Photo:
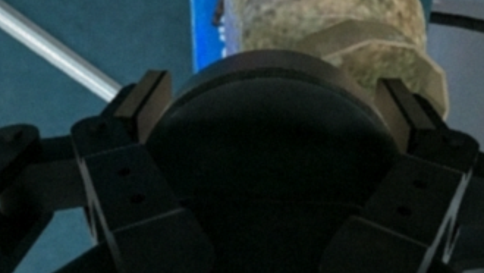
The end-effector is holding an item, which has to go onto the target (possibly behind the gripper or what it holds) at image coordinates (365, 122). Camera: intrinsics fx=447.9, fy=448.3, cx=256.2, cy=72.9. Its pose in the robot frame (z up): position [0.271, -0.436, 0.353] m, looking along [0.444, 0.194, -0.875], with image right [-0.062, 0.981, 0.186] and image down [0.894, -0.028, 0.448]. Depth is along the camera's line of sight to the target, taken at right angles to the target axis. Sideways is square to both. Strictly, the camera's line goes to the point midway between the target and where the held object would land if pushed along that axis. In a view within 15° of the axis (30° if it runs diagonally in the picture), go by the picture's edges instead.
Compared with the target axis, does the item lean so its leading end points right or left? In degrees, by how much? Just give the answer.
7.2° right
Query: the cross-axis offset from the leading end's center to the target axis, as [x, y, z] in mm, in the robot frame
[-1.7, 34.3, 0.0]
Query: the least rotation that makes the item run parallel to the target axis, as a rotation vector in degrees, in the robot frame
[-14, 9, 0]
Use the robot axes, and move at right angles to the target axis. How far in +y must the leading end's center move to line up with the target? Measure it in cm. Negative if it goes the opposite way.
3.43
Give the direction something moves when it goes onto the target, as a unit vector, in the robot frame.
[0.00, 0.00, -1.00]
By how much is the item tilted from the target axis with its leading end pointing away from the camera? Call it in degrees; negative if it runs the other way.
14.7
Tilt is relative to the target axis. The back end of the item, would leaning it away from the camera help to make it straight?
Yes
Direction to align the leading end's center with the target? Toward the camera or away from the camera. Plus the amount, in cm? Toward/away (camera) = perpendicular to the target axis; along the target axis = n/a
1.59 cm away
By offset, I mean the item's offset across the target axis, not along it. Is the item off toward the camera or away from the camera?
toward the camera
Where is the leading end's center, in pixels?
[270, 159]
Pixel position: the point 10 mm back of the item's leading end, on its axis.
[270, 178]
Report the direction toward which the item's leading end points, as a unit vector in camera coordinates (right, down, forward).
[0.04, -0.30, 0.95]
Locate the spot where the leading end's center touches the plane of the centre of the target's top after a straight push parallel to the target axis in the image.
[261, 132]
